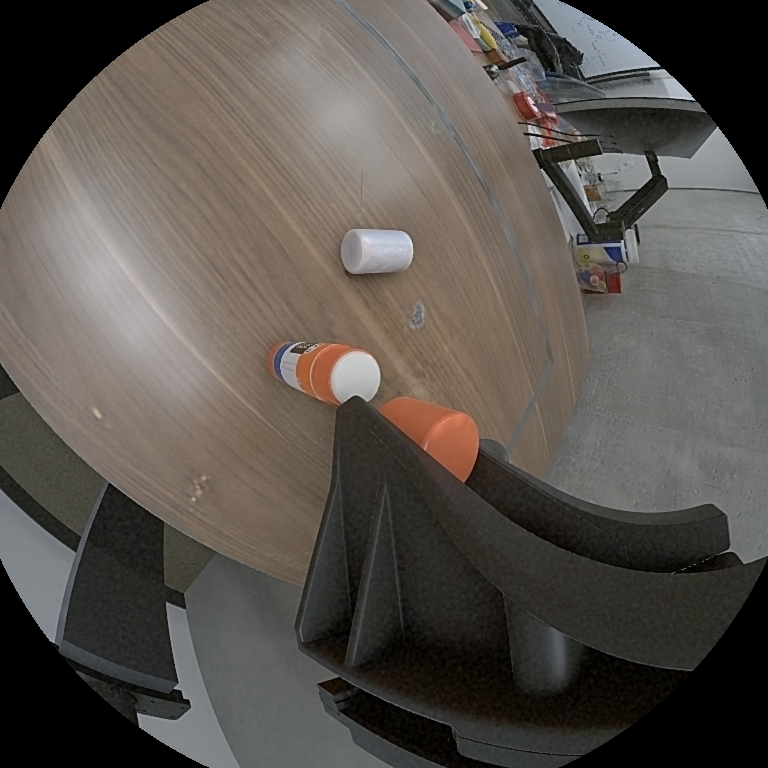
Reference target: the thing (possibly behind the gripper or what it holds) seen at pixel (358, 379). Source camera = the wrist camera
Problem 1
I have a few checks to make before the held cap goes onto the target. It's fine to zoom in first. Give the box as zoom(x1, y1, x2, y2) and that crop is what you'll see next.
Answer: zoom(270, 250, 500, 480)
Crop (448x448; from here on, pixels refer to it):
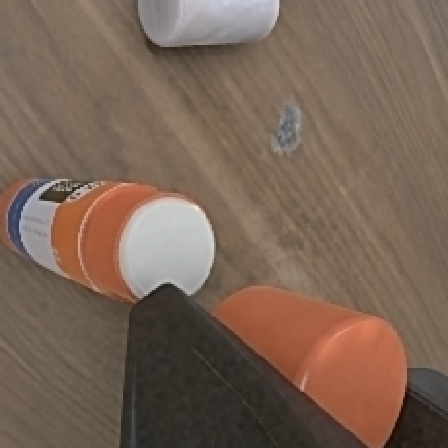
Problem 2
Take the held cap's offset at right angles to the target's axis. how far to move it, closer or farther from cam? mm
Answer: closer, 5.9 mm
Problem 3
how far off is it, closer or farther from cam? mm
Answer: farther, 5.9 mm
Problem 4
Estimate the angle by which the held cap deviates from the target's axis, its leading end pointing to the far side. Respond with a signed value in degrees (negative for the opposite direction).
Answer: 0
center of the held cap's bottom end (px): x=251, y=362
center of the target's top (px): x=173, y=253
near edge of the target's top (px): x=127, y=234
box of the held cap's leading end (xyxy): [185, 285, 306, 434]
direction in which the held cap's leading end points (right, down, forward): [-0.59, -0.15, 0.79]
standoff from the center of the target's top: 26.1 mm
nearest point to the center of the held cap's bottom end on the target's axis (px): x=255, y=273
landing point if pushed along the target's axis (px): x=172, y=327
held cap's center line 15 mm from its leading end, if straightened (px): x=312, y=388
